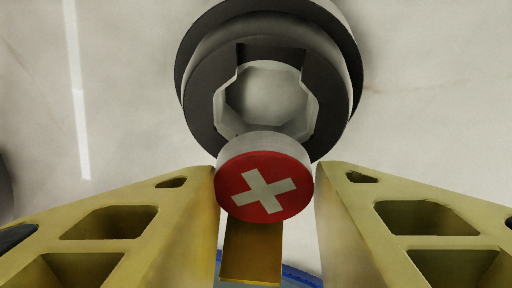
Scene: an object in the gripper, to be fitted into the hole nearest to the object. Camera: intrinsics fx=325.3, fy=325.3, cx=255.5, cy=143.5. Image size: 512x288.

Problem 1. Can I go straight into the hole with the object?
No. Swing the object's tail end 3° left, pivoting on its leading end. Shift the object 0.7 mm left and 8.2 mm towards the camera. Then guide it straight in.
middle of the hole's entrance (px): (264, 110)
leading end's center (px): (263, 167)
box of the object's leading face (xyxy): [216, 129, 310, 198]
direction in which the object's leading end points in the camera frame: [0.02, -0.62, 0.78]
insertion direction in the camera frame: [0.07, -0.64, 0.76]
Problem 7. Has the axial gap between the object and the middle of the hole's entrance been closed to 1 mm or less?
no
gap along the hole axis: 11.6 mm
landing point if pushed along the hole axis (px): (265, 136)
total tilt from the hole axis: 4°
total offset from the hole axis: 8.2 mm
